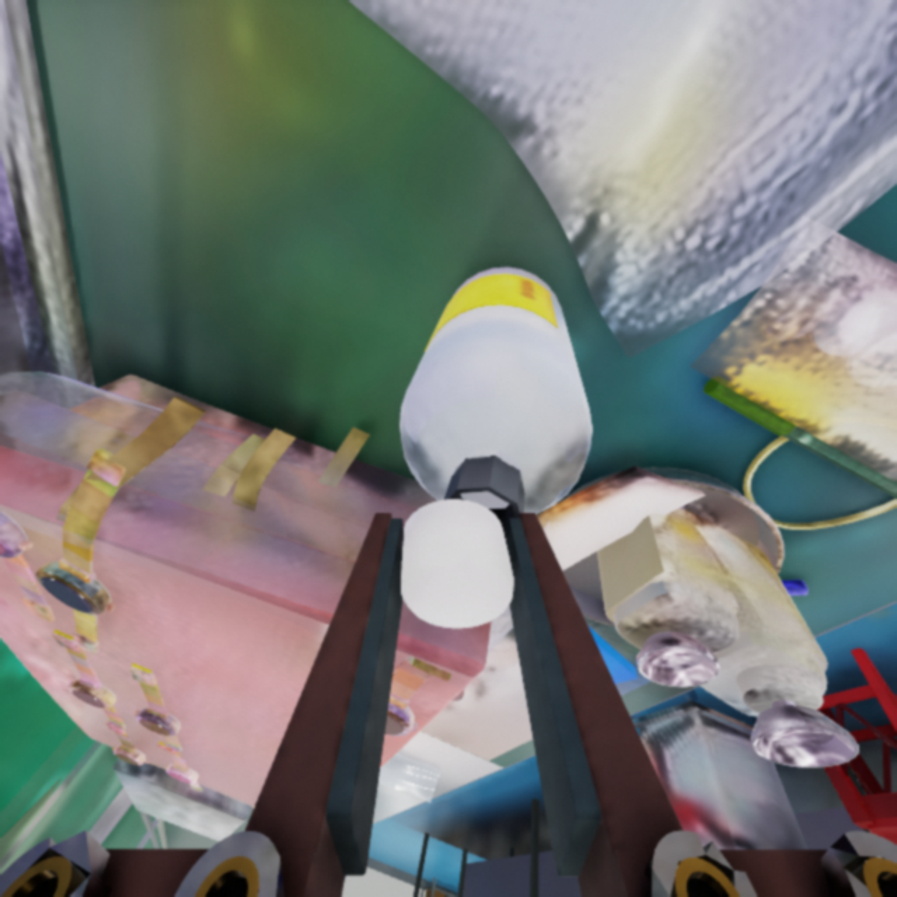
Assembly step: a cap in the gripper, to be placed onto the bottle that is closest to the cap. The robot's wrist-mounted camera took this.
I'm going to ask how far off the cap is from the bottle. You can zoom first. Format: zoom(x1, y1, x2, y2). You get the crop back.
zoom(350, 420, 590, 660)
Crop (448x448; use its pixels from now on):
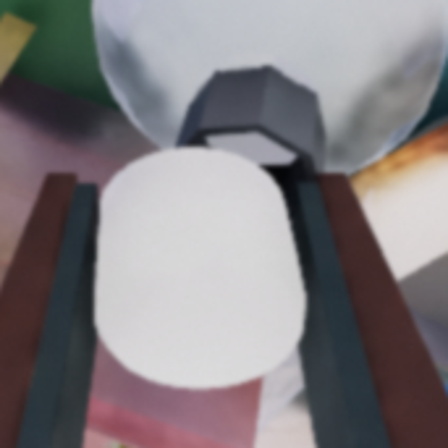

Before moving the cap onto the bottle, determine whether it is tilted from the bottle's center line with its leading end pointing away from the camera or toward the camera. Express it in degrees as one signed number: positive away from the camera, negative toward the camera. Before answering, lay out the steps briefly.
Leading end at (191, 217)
10 mm back along its center line: (193, 272)
If it were straight, that would be at (177, 271)
The difference has a component of 1.3 px toward the camera
At about 4.64 px/mm, that's 1.3 / 4.64 = 0.3 mm
Its back end leans asin(0.3 / 10) = 2° that way, so its leading end points away from the camera
Answer: 2

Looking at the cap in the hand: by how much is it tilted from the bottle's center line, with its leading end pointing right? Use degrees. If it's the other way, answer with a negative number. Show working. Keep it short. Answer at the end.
Leading end at (191, 217)
10 mm back along its center line: (193, 272)
If it were straight, that would be at (177, 271)
The difference has a component of 15.5 px right
At about 7.28 px/mm, that's 15.5 / 7.28 = 2.1 mm
Its back end leans asin(2.1 / 10) = 12° that way, so its leading end points left
Answer: -12

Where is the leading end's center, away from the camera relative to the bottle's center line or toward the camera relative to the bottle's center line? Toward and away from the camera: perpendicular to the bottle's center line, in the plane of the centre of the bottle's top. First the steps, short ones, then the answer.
Leading end at (191, 217), bottle at (244, 183)
Gap along the axis ≈ 5.7 mm
Pushed straight on, it lands at (198, 190)
Its miss has a component of 18.3 px away from the camera
Scale that way ≈ 4.64 px/mm
Offset = 18.3 / 4.64 = 3.9 mm
Answer: away
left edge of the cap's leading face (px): (97, 209)
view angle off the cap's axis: 47 deg
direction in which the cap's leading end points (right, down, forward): [-0.01, -0.56, 0.83]
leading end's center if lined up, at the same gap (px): (238, 210)
